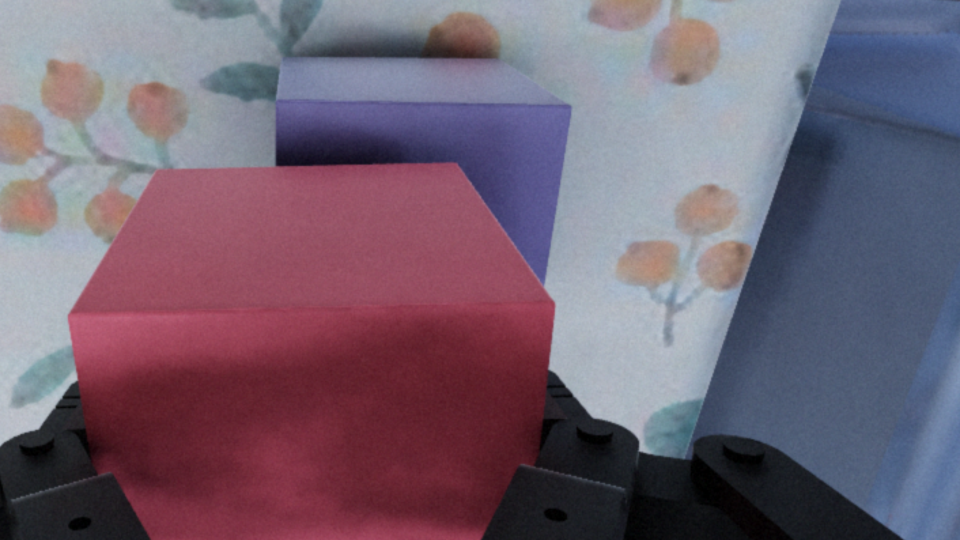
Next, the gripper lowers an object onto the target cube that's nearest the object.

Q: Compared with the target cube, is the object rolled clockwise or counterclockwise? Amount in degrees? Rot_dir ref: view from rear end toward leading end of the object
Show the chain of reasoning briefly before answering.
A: Across its leading end, its midline runs from (169, 304) to (450, 297)
Matched to the target cube, that would run from (168, 298) to (450, 303)
So it's rolled about 3° counterclockwise
=> counterclockwise, 3 deg

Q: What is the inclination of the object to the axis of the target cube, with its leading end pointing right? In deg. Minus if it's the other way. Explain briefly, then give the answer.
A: Leading end at (309, 300)
50 mm back along its center line: (313, 425)
If it were straight, that would be at (314, 425)
The difference has a component of 0.7 px left
At about 5.39 px/mm, that's 0.7 / 5.39 = 0.1 mm
Its rear end leans asin(0.1 / 50) = 0° that way
=> 0

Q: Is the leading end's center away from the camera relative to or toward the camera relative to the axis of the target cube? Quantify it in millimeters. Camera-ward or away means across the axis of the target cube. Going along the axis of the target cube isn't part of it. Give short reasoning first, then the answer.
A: Leading end at (309, 300), target cube at (413, 239)
Gap along the axis ≈ 10.7 mm
Pushed straight on, it lands at (308, 282)
Its miss has a component of 21.3 px away from the camera
Scale that way ≈ 3.52 px/mm
Offset = 21.3 / 3.52 = 6.1 mm
=> away, 6.1 mm

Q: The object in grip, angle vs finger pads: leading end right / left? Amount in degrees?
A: 0 deg

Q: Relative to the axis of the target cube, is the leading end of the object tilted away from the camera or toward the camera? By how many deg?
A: 0 deg

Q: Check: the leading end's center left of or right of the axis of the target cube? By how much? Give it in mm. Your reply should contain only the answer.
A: left, 28.6 mm

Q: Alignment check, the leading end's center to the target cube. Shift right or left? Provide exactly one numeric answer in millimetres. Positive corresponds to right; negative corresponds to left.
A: 28.6

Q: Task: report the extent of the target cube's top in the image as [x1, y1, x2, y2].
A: [272, 98, 575, 362]

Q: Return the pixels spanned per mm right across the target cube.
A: 4.0

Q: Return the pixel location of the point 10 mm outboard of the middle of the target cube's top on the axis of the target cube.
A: (419, 255)

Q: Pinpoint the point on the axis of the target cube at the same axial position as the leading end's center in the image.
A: (420, 256)
